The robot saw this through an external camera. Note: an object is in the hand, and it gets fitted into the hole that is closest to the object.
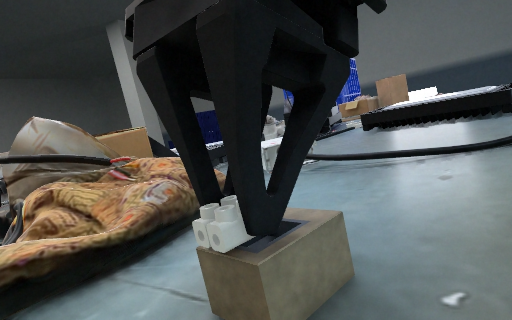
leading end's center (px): (235, 237)
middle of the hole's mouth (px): (261, 232)
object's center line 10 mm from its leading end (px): (229, 213)
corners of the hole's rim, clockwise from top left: (219, 241), (263, 218), (302, 222), (257, 249)
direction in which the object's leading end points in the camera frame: [0.21, 0.97, 0.13]
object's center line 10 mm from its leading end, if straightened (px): (229, 213)
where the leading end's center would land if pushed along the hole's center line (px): (237, 245)
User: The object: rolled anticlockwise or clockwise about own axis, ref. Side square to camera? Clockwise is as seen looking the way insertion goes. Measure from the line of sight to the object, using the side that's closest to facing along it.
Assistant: anticlockwise
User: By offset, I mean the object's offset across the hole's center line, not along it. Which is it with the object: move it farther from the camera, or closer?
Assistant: Move it farther from the camera, 8.5 mm.
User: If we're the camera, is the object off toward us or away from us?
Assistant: toward us
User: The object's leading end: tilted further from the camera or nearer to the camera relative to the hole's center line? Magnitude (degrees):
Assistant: 0°
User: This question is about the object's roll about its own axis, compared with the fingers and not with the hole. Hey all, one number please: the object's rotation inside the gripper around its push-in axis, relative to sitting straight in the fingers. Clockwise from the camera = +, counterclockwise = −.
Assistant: 5°
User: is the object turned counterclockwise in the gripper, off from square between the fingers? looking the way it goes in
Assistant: no
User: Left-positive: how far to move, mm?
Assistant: -11.0 mm
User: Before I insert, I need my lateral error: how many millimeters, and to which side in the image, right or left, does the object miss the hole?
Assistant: 11.0 mm, left
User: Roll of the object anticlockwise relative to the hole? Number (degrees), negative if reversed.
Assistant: -2
